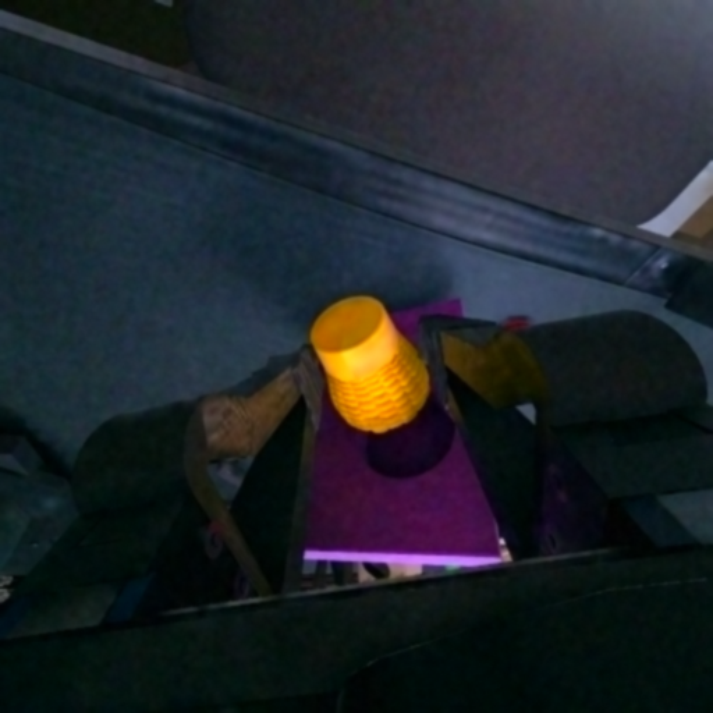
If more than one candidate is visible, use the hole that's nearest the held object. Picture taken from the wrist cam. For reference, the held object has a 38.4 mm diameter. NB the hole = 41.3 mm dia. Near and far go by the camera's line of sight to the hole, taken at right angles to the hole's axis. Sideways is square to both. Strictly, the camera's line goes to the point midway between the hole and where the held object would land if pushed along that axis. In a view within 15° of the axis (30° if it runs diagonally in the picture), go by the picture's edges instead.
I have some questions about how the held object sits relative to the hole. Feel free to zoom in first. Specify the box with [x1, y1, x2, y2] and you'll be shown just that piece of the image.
[270, 300, 540, 570]
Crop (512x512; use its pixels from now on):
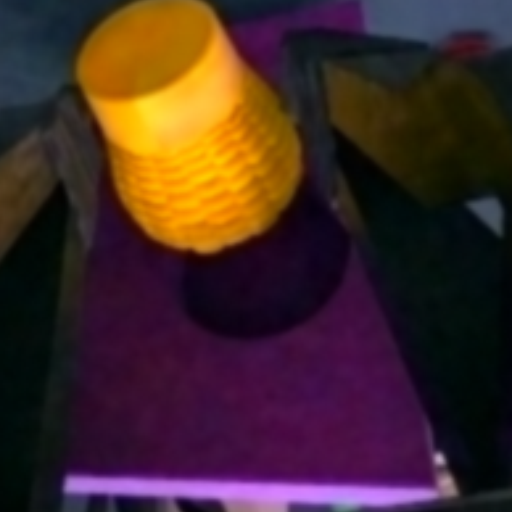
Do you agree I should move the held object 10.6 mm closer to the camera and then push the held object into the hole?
Yes. It's already straight, so go ahead.
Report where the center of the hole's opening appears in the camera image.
[252, 244]
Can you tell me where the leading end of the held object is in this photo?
[214, 174]
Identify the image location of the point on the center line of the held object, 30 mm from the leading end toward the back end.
[163, 80]
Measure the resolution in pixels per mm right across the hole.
4.6
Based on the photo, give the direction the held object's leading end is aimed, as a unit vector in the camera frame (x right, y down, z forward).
[0.36, 0.64, 0.68]
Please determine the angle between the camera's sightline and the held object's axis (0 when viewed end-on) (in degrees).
40°
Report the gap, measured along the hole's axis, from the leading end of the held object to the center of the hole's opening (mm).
14.0 mm
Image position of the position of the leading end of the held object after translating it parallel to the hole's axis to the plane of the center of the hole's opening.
[233, 207]
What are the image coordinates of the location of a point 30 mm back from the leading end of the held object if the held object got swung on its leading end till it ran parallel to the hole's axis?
[163, 82]
